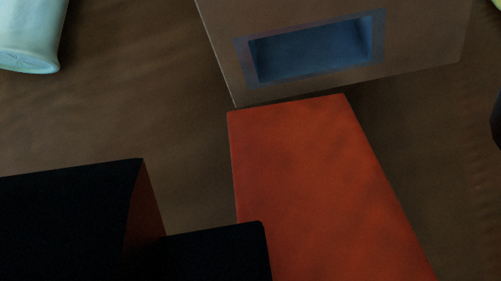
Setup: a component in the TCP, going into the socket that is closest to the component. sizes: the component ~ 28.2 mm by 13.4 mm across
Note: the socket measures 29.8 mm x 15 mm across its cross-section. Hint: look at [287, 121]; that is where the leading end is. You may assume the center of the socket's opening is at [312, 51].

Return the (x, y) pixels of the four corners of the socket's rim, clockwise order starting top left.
[247, 40], [372, 15], [371, 60], [259, 83]
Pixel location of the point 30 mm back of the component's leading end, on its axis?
[319, 231]
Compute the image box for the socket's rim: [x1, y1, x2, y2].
[247, 15, 372, 83]
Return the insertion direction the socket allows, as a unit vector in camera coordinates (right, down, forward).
[-0.15, -0.69, 0.71]
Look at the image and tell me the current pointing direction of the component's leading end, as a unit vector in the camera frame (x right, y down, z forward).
[-0.20, -0.56, 0.80]
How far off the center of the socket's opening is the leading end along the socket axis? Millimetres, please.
11.8 mm
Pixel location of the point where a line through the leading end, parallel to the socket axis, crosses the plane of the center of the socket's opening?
[281, 87]
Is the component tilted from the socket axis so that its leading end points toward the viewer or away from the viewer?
away
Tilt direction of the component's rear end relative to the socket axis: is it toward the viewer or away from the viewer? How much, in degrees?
toward, 8 deg
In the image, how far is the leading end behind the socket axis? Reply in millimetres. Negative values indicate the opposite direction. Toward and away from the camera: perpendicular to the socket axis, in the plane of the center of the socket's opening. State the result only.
10.2
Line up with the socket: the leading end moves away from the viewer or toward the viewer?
toward
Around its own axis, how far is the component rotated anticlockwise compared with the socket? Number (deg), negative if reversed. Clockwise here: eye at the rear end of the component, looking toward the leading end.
-7
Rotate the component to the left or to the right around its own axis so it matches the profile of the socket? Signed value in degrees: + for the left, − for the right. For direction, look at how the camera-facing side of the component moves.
7
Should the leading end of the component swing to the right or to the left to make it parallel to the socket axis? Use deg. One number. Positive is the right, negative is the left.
5
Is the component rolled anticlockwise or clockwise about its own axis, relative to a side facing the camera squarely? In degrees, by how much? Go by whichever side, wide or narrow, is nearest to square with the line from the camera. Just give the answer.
clockwise, 9 deg
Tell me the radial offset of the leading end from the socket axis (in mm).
14.2 mm
